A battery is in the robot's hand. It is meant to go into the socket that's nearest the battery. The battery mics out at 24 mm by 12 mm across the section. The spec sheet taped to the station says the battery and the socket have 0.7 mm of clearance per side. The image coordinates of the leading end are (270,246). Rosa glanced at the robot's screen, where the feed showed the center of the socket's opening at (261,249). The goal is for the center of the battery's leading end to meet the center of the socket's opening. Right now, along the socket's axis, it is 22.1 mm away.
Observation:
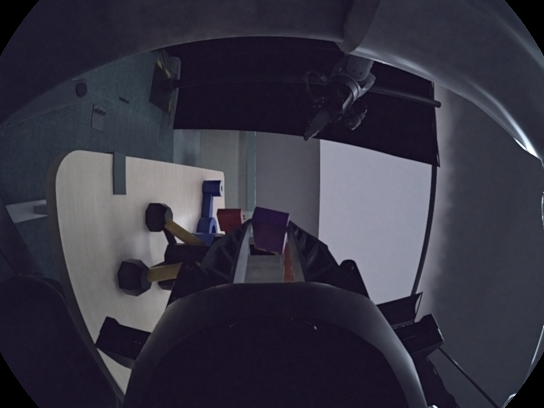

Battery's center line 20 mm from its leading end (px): (270,235)
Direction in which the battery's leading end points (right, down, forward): [-0.01, 0.57, 0.82]
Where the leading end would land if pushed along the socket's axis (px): (269,259)

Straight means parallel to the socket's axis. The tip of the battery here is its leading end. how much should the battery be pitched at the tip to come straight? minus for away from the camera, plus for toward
+12°

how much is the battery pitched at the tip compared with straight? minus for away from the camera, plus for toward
-12°

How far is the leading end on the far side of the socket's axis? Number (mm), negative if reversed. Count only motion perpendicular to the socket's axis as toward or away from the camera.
-11.7

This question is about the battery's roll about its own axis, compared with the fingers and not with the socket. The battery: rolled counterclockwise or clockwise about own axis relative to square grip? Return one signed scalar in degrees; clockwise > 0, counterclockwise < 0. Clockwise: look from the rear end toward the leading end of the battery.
14

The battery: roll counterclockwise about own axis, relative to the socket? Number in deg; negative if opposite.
-15
